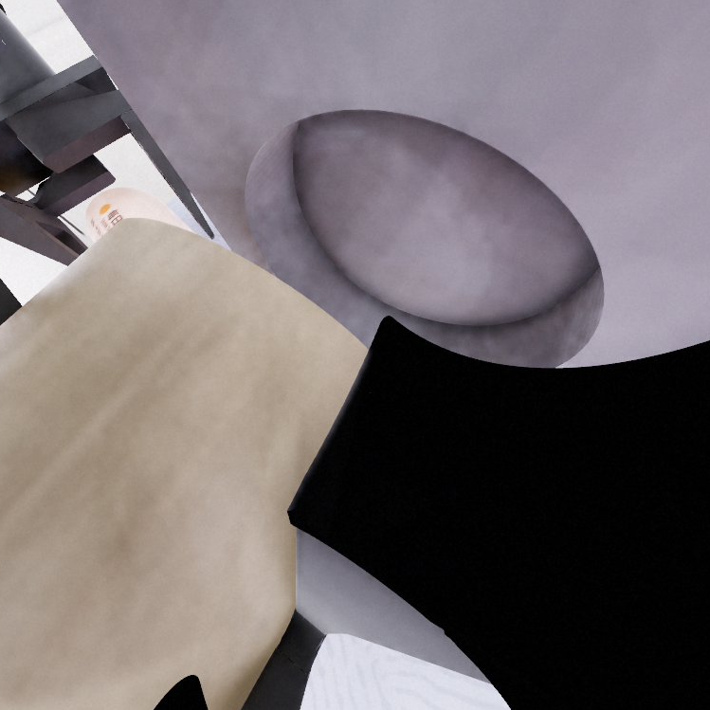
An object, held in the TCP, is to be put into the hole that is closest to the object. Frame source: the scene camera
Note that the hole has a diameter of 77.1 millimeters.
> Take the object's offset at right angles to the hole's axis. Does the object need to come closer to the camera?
Yes.
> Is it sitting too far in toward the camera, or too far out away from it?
Too far out away from it
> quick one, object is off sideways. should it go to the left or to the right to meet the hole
to the right
